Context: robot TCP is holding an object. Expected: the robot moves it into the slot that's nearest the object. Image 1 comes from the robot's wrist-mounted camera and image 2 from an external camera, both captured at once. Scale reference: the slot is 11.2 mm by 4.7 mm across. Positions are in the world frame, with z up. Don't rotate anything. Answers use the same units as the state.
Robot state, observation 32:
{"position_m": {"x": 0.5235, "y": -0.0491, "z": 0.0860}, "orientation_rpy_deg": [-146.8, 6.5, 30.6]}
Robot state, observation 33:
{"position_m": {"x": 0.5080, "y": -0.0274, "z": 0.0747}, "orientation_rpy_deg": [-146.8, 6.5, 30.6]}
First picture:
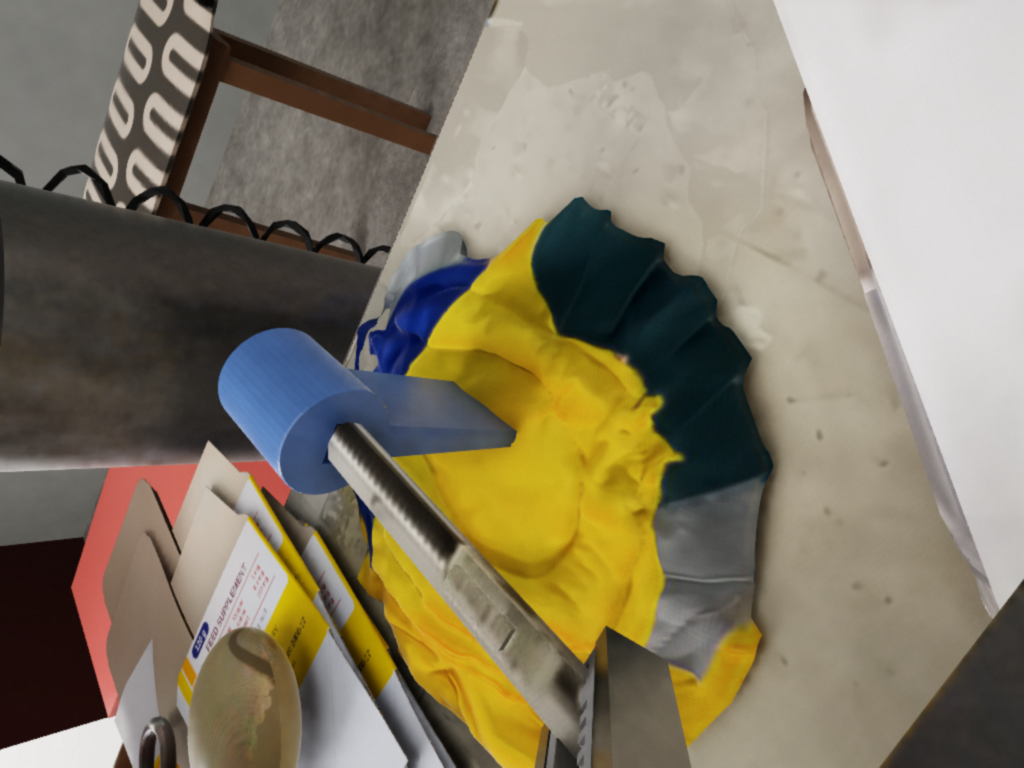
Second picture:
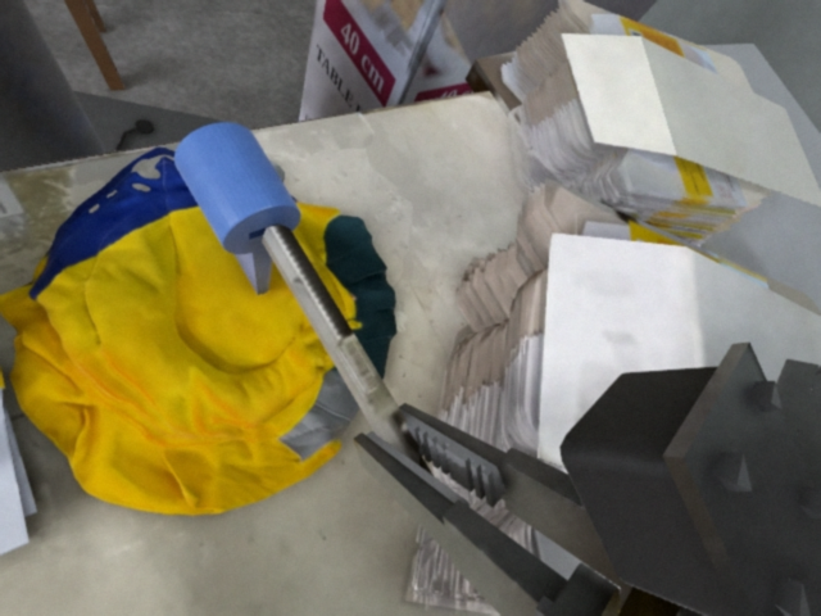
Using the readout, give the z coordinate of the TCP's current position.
0.0747
